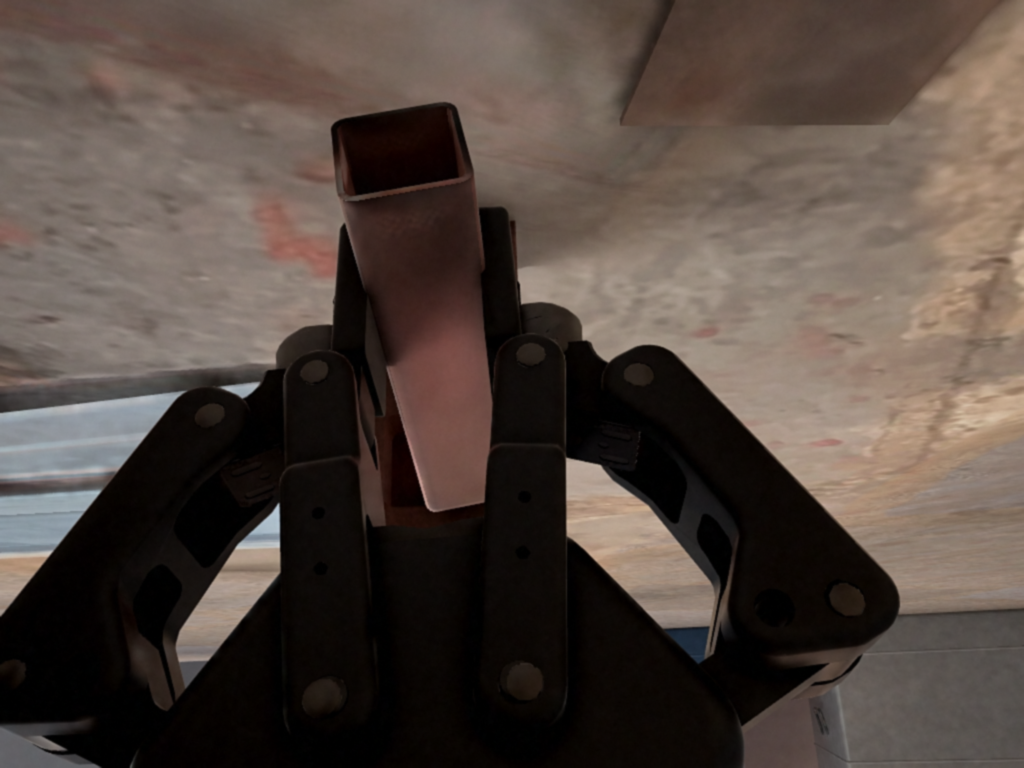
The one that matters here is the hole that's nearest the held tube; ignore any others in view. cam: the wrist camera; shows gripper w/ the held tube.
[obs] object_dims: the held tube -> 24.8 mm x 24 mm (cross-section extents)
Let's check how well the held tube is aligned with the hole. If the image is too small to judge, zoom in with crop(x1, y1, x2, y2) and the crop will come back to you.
crop(290, 220, 680, 610)
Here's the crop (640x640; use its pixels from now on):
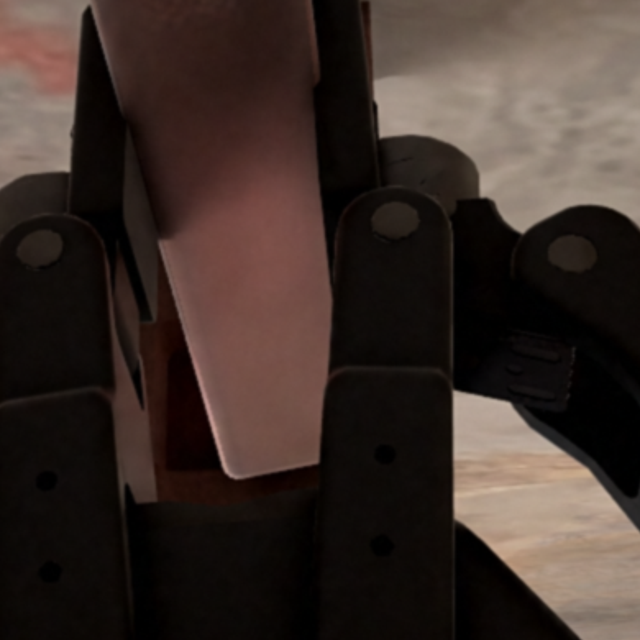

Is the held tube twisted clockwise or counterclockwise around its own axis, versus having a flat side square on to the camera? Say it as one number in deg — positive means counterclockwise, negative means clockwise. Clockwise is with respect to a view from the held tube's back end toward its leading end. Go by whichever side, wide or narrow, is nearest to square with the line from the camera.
-0.6

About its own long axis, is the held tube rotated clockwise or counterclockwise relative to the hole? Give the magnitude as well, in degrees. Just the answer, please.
9.6° counterclockwise

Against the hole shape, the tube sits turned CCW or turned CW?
CCW

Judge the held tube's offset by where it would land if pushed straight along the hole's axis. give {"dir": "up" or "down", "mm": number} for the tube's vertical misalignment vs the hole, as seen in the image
{"dir": "down", "mm": 3.9}

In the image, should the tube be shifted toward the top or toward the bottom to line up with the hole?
Toward the top

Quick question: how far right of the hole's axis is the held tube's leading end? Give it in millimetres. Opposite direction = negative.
9.9

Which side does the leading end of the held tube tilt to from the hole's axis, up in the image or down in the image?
Down

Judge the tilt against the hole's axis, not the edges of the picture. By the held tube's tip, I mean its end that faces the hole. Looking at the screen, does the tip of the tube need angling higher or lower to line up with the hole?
Higher

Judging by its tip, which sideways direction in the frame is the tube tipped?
Right

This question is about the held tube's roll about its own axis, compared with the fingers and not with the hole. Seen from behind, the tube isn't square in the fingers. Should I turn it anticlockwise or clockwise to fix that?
clockwise

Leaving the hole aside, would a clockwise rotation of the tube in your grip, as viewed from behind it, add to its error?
No

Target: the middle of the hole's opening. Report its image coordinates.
(230, 391)

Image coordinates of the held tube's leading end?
(284, 406)

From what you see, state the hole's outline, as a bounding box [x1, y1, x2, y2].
[152, 314, 308, 471]

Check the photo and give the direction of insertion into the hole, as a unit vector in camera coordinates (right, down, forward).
[-0.01, 0.34, 0.94]

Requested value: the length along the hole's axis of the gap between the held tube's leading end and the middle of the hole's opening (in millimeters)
4.8

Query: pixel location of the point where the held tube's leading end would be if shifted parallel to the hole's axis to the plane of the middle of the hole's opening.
(286, 413)

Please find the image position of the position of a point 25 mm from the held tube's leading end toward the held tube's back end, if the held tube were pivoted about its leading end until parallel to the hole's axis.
(277, 366)
